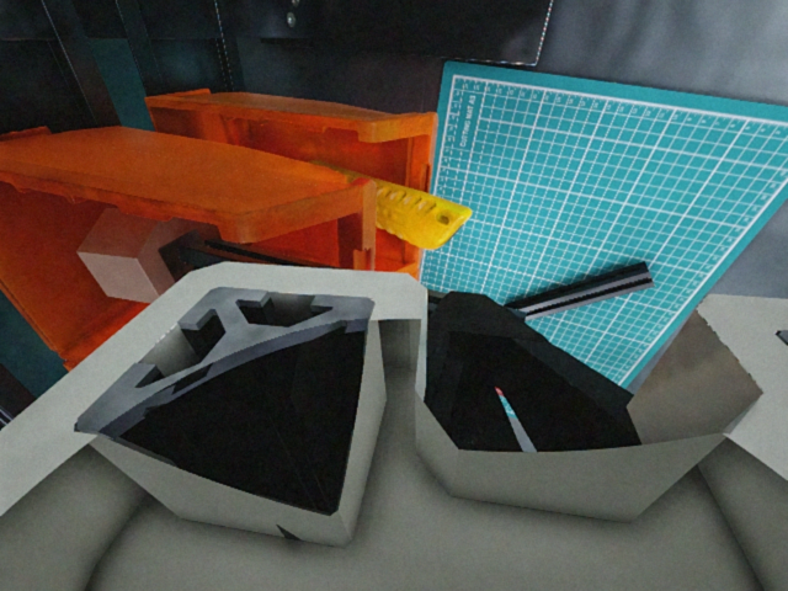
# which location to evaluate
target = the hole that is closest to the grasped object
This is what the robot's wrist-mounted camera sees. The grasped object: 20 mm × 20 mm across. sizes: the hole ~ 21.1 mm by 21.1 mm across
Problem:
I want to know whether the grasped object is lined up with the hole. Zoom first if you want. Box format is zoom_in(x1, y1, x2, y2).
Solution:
zoom_in(120, 200, 250, 330)
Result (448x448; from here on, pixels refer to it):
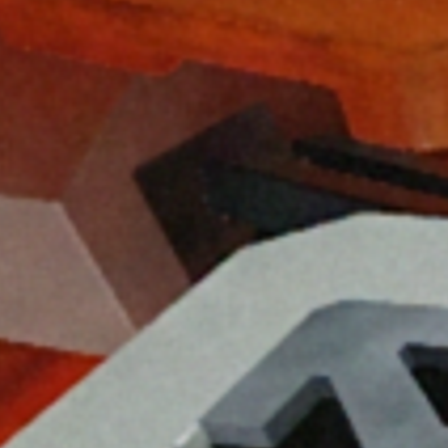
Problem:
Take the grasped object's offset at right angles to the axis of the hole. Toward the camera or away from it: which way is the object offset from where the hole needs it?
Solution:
Away
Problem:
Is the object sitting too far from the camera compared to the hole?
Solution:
Yes
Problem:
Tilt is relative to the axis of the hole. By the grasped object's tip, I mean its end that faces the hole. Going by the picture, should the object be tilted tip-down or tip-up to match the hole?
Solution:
tip-down
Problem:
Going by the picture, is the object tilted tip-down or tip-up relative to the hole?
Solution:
tip-up
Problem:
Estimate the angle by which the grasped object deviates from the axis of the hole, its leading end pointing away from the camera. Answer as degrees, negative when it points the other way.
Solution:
1
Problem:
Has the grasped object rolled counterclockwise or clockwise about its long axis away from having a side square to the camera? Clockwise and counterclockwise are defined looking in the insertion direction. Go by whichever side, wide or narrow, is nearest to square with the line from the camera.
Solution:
counterclockwise
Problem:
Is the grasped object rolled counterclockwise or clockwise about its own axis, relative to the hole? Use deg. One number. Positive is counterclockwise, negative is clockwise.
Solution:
-16
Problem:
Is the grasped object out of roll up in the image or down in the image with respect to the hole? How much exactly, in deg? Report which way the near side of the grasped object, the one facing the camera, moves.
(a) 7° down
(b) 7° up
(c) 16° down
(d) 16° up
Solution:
d
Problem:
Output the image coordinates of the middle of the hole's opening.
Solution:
(237, 205)
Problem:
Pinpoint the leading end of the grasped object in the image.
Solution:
(281, 217)
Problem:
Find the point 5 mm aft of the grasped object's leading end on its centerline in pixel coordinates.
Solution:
(308, 225)
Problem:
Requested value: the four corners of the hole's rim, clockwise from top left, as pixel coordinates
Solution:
(129, 170), (264, 97), (327, 234), (209, 316)
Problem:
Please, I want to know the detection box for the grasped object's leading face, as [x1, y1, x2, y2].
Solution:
[200, 131, 349, 309]
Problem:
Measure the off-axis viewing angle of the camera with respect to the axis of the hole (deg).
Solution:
40°
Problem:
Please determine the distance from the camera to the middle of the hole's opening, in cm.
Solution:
18.0 cm
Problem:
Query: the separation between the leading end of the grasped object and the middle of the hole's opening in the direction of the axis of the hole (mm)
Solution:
3.4 mm
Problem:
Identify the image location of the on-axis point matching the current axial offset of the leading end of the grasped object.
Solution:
(257, 207)
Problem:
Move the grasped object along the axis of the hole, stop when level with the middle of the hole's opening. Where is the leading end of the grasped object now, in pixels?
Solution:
(261, 215)
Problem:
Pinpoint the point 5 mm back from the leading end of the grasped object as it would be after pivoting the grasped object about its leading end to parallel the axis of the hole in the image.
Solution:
(309, 221)
